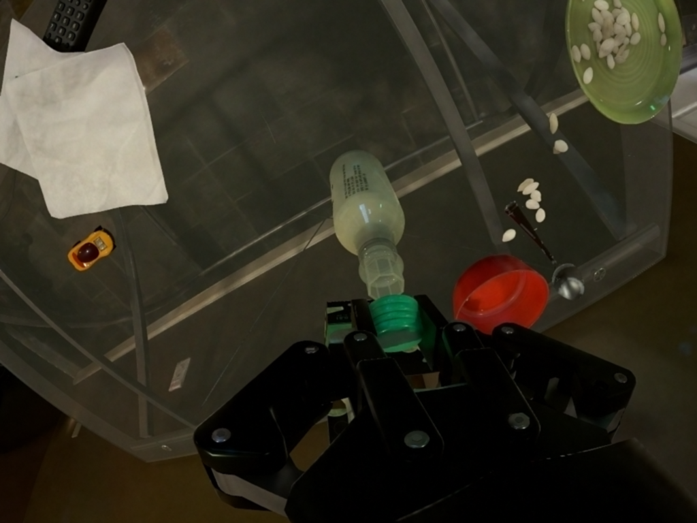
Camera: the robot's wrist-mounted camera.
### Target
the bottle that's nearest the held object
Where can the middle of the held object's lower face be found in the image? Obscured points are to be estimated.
(391, 308)
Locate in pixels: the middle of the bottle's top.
(386, 288)
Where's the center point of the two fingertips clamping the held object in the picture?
(389, 314)
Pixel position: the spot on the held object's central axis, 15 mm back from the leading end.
(396, 336)
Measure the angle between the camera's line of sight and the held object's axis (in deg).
59°
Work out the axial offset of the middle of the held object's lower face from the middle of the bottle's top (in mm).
18.3 mm
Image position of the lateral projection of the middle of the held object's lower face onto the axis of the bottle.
(392, 312)
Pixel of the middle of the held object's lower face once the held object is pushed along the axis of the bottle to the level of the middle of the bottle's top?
(385, 284)
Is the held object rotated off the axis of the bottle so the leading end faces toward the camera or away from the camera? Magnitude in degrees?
Toward, 14°
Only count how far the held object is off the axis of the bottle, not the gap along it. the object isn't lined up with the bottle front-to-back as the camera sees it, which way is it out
forward, toward the camera
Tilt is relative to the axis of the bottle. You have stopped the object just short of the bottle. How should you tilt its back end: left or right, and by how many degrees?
Right, 3°
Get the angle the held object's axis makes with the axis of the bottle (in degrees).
14°
